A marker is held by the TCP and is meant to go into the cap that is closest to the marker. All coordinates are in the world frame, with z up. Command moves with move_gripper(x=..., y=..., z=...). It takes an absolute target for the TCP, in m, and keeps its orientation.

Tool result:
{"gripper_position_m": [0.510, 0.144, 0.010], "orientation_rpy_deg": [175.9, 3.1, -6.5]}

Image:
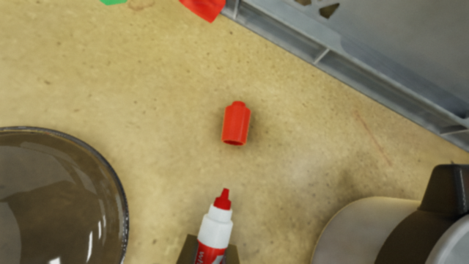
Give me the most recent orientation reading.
[175.9, 3.1, -6.5]

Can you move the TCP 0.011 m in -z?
move_gripper(x=0.510, y=0.144, z=-0.001)
